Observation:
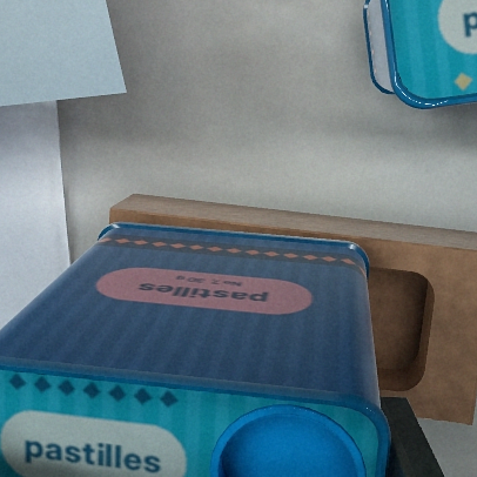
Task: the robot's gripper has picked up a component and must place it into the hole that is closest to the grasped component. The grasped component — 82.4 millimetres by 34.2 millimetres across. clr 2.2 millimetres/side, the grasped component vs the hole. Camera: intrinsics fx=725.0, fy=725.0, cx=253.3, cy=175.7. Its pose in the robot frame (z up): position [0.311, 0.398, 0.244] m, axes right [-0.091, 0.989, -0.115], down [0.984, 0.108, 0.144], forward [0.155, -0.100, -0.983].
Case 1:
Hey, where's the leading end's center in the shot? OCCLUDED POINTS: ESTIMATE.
[230, 284]

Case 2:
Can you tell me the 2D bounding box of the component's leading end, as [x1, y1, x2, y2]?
[98, 222, 368, 346]

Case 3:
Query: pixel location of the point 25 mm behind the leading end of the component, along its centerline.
[216, 316]

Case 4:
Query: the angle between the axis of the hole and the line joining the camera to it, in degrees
20

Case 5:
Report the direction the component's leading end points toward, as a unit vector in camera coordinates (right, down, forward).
[0.11, -0.21, 0.97]

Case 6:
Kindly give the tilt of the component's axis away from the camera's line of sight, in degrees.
22

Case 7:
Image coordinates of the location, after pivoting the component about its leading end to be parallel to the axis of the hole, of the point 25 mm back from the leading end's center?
[216, 311]

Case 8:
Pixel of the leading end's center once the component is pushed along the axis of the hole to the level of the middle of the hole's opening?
[232, 280]

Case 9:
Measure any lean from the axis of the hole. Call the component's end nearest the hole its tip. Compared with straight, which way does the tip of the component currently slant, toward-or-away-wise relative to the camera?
Toward the camera

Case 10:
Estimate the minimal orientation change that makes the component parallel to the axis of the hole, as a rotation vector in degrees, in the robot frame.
[0, -4, 0]

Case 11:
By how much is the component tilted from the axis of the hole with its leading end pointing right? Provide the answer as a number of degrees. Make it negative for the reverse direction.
-1

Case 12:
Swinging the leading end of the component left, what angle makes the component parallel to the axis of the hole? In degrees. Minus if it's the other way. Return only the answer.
-1

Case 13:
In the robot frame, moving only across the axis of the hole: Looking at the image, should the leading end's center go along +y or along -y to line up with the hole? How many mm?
18.4 mm +y

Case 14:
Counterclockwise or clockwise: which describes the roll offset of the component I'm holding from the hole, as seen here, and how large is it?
Counterclockwise, 2°.

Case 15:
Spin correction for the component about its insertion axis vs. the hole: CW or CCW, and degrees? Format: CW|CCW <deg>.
CW 2

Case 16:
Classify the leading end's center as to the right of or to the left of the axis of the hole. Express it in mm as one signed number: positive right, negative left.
-20.1

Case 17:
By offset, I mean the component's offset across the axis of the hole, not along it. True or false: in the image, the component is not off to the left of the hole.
False

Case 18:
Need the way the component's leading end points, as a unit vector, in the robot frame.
[-0.07, -0.01, -1.00]

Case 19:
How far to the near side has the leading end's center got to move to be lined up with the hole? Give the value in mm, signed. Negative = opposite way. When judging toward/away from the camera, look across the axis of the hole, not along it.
-5.4
